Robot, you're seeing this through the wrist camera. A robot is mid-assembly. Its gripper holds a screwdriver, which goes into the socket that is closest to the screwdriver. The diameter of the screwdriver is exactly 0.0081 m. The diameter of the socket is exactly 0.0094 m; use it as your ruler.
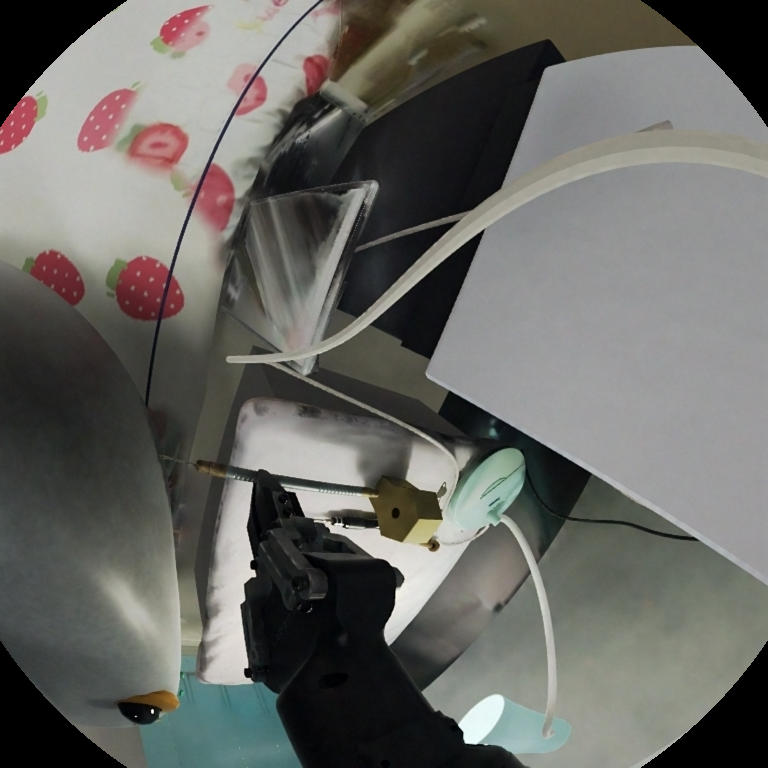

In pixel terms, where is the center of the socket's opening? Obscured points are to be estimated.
(395, 513)
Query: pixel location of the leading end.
(377, 493)
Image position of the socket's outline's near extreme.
(399, 513)
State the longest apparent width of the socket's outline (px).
11 px
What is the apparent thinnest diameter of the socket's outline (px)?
8 px
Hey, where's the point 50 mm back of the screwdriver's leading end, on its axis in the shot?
(323, 487)
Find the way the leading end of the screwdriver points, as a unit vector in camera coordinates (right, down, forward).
[0.75, 0.28, 0.60]
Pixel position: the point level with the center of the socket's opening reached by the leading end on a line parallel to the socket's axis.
(394, 495)
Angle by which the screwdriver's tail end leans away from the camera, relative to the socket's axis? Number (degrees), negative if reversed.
1
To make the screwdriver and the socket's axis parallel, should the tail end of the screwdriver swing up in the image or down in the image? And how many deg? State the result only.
Up, 3 degrees
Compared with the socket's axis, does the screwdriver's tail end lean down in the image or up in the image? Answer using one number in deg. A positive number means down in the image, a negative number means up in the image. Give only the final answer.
3
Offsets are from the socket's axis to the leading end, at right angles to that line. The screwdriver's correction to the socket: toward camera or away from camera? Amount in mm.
Toward camera, 4 mm.
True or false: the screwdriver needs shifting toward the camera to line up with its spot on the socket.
True
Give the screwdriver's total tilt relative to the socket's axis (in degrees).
3 degrees
